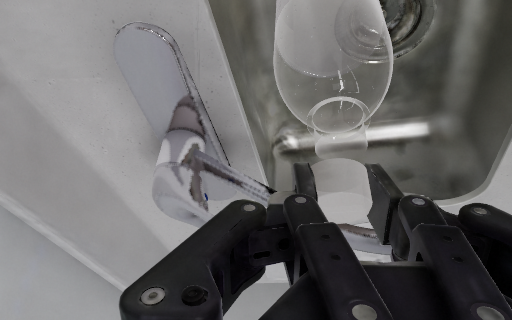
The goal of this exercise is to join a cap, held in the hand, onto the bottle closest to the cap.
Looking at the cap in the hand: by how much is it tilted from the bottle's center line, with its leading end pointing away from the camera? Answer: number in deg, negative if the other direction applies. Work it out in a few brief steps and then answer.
If it were straight, the cap would be seen about 54° from end-on
It's seen about 57° from end-on
Its back end leans 57 - 54 = 3° away from the camera, so its leading end points towards the camera
So: -3
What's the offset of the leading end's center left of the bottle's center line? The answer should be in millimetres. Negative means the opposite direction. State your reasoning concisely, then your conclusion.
Leading end at (335, 176), bottle at (338, 122)
Gap along the axis ≈ 34.5 mm
Pushed straight on, it lands at (330, 124)
Its miss has a component of 8.2 px left
Scale that way ≈ 1.93 px/mm
Offset = 8.2 / 1.93 = 4.2 mm
So: 4.2
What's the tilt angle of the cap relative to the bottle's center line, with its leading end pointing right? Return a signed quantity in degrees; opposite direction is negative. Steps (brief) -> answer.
Leading end at (335, 176)
10 mm back along its center line: (337, 194)
If it were straight, that would be at (336, 194)
The difference has a component of 0.3 px right
At about 2.24 px/mm, that's 0.3 / 2.24 = 0.1 mm
Its back end leans asin(0.1 / 10) = 1° that way, so its leading end points left
So: -1
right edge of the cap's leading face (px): (367, 173)
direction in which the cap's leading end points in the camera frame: [0.03, -0.81, 0.58]
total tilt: 4 deg
